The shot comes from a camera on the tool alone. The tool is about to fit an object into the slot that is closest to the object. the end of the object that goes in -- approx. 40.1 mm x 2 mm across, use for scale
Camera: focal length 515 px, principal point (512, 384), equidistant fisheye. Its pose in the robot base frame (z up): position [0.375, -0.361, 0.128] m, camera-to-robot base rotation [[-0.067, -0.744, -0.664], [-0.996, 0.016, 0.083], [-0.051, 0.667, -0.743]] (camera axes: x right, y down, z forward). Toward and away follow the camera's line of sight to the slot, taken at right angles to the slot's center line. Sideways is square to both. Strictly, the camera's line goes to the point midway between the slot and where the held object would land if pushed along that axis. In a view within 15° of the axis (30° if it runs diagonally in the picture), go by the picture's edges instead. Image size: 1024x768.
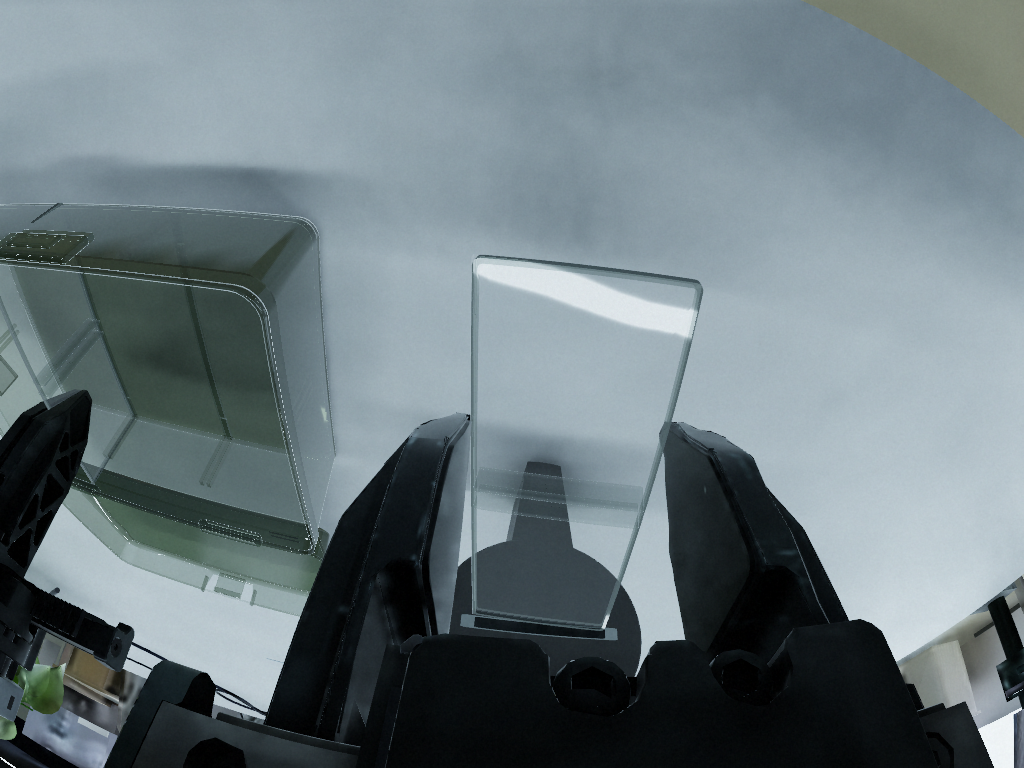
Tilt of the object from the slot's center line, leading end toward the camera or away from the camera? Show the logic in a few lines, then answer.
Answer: Leading end at (538, 621)
50 mm back along its center line: (556, 511)
If it were straight, that would be at (586, 541)
The difference has a component of 13.4 px away from the camera
At about 3.56 px/mm, that's 13.4 / 3.56 = 3.8 mm
Its back end leans asin(3.8 / 50) = 4° that way, so its leading end points toward the camera
=> toward
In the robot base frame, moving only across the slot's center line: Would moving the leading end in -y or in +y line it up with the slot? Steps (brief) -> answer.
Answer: Move right ≈ 2.0 mm, along [-0.21, -0.85, 0.47]
Move away from the camera ≈ 0.5 mm, along [-0.11, -0.46, -0.88]
y: 2.0 × -0.85 + 0.5 × -0.46 = -1.9 mm
=> -y
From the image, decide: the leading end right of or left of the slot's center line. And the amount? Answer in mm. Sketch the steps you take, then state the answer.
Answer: Leading end at (538, 621), slot at (541, 629)
Gap along the axis ≈ 5.1 mm
Pushed straight in, it lands at (534, 627)
Its miss has a component of 6.5 px left
Scale that way ≈ 3.18 px/mm
Offset = 6.5 / 3.18 = 2.0 mm
=> left, 2.0 mm
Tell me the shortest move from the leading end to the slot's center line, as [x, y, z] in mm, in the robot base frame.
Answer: [-0.5, -2.0, 0.5]
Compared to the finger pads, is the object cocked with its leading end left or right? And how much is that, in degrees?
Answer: left, 1°
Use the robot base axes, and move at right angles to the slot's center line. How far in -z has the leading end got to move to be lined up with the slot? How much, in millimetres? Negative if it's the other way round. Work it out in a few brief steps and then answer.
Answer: Move right ≈ 2.0 mm, along [-0.21, -0.85, 0.47]
Move away from the camera ≈ 0.5 mm, along [-0.11, -0.46, -0.88]
z: 2.0 × 0.47 + 0.5 × -0.88 = 0.5 mm
=> -0.5
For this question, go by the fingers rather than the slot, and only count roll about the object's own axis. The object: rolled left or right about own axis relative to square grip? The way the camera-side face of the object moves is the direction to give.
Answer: left
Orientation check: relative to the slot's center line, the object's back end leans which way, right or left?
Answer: left
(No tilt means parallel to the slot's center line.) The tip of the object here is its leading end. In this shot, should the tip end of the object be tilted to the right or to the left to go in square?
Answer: It should be tilted to the left.
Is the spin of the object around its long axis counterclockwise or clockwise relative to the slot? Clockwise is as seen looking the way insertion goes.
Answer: clockwise
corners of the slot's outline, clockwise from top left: (474, 616), (604, 628), (605, 638), (473, 627)
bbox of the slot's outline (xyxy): [473, 616, 605, 638]
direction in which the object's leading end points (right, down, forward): [-0.05, 0.84, 0.54]
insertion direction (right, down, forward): [-0.17, 0.73, 0.66]
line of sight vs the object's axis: 31°
